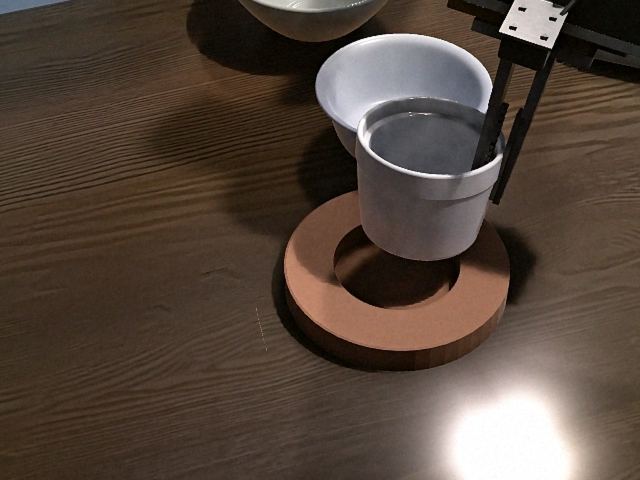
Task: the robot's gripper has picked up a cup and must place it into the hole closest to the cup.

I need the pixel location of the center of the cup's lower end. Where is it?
(419, 225)
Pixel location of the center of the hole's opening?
(396, 261)
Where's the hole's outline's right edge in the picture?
(460, 266)
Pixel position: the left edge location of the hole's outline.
(333, 257)
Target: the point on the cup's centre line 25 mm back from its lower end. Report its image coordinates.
(423, 192)
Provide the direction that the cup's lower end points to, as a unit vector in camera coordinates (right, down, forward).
[-0.05, 0.79, 0.62]
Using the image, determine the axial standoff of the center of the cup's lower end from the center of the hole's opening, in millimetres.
17.9
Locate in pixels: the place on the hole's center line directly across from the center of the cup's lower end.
(397, 241)
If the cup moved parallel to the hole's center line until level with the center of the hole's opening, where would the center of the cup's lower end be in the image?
(417, 246)
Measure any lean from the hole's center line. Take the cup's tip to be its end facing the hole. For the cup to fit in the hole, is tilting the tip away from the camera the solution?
Yes
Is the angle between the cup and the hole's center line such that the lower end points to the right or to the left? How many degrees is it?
3 degrees left
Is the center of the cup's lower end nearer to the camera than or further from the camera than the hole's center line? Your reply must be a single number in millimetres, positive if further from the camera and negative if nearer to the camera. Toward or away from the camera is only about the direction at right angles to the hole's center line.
14.1
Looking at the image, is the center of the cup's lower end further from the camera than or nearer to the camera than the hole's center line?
further
